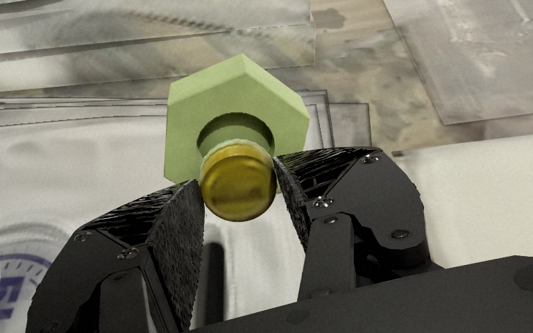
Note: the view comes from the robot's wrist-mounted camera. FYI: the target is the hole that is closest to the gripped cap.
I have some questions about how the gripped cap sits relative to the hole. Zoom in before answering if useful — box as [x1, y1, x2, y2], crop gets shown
[160, 100, 320, 260]
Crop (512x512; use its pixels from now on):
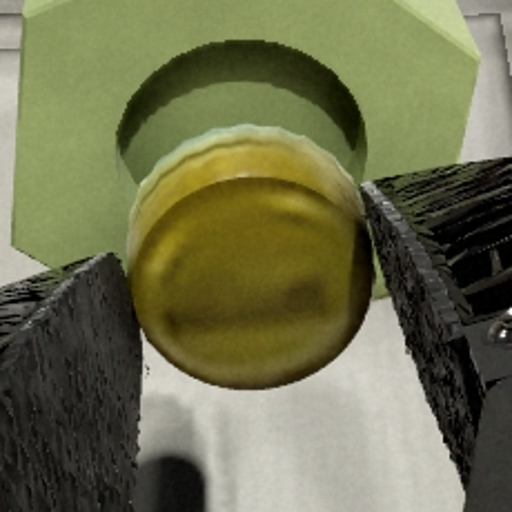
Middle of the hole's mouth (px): [242, 155]
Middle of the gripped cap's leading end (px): [247, 235]
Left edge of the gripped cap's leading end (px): [127, 249]
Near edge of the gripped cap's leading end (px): [234, 124]
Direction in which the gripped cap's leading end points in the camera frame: [-0.10, -0.41, 0.91]
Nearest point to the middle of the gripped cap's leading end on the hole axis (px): [250, 223]

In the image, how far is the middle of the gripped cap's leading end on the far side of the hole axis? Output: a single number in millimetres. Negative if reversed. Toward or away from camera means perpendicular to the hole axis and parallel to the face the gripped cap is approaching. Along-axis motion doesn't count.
1.6

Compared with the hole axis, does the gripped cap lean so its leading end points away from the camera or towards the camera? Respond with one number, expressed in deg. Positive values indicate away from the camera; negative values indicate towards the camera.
6

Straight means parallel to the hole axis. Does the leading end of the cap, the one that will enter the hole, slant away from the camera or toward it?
away
